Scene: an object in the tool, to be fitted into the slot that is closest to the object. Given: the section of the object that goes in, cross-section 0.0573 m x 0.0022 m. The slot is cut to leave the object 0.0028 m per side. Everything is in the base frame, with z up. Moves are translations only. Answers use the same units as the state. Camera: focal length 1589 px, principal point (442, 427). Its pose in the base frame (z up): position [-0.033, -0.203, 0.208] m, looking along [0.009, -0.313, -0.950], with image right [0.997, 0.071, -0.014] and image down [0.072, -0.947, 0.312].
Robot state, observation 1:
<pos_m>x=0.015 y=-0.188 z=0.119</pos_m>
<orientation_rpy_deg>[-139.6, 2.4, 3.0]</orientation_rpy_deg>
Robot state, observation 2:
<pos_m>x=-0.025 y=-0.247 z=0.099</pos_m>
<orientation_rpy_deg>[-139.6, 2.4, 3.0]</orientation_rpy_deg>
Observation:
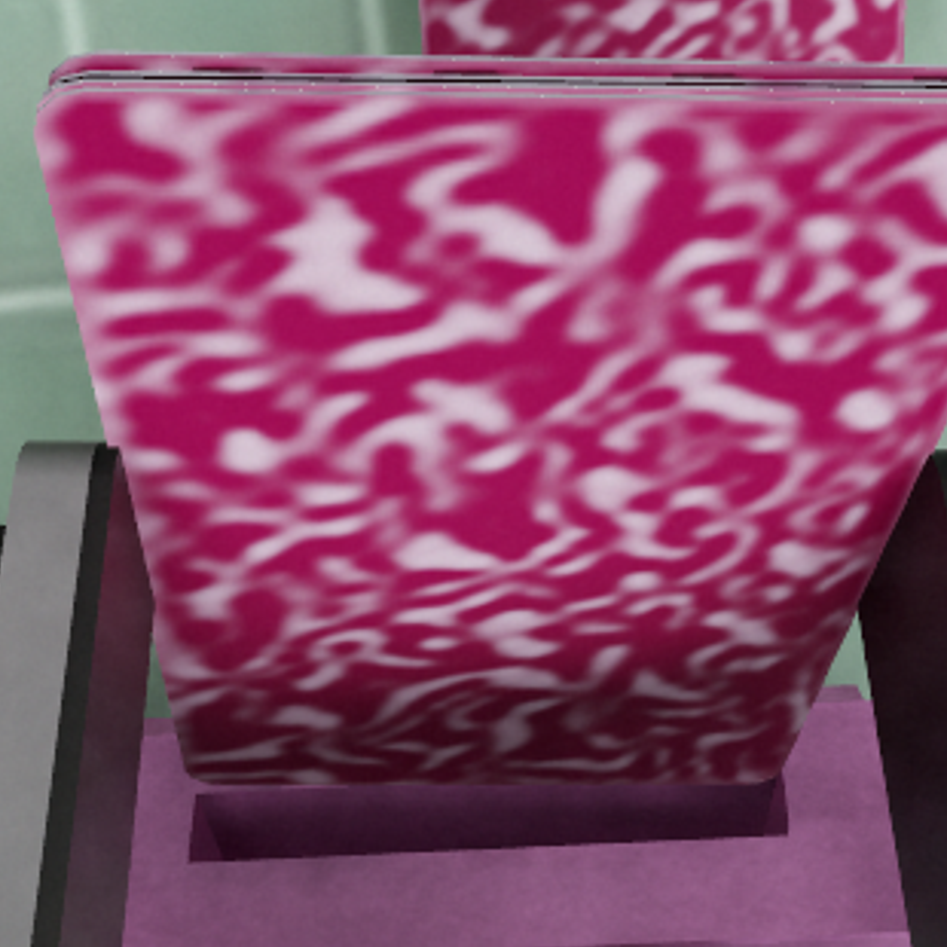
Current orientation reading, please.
[-139.6, 2.4, 3.0]
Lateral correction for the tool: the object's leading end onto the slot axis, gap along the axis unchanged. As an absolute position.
x=-0.025 y=-0.246 z=0.097
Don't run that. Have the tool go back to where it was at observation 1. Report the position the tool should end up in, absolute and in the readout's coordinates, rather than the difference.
x=0.015 y=-0.188 z=0.119
